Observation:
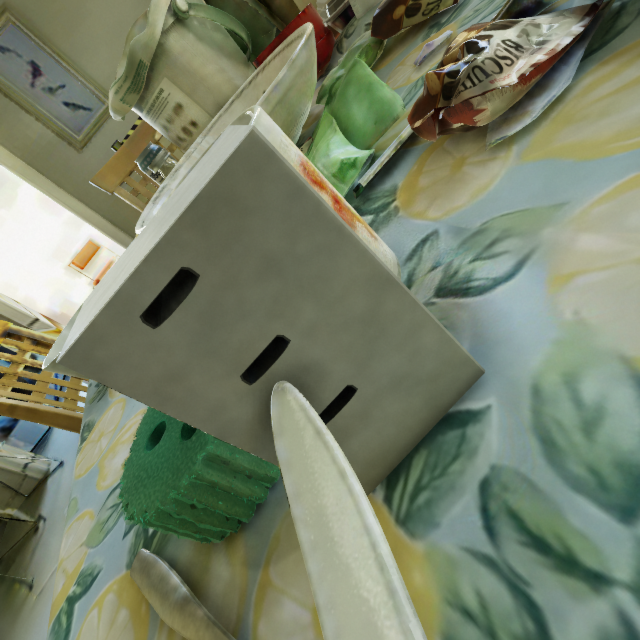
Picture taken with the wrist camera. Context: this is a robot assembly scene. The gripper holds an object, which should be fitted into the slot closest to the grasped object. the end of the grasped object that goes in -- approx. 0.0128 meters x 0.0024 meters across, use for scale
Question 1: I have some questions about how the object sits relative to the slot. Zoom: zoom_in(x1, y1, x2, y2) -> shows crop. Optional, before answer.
zoom_in(160, 280, 370, 490)
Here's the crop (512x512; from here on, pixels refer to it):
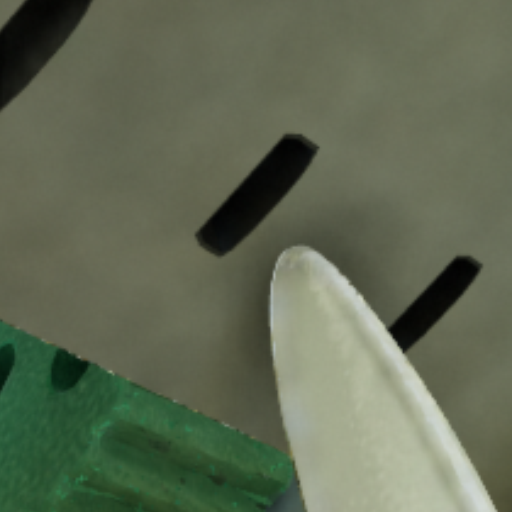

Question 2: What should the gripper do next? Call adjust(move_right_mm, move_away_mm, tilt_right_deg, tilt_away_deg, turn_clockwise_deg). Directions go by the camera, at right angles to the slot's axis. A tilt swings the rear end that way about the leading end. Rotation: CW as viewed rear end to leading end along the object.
adjust(-0.6, -6.6, 1, -1, -6)

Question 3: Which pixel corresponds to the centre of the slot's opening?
x=257, y=195

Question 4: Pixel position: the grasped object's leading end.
x=288, y=252

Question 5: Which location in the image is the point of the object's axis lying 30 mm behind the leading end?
x=372, y=469

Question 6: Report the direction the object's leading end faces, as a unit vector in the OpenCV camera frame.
[-0.32, -0.45, 0.84]

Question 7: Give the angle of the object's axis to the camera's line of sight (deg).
39 degrees

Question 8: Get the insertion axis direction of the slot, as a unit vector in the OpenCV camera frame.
[-0.33, -0.42, 0.84]

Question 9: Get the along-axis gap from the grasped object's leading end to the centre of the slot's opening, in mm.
2 mm

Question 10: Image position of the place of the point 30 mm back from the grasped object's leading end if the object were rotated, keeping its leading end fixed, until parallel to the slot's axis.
x=378, y=460

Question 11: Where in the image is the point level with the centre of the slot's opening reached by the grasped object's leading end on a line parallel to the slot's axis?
x=282, y=239
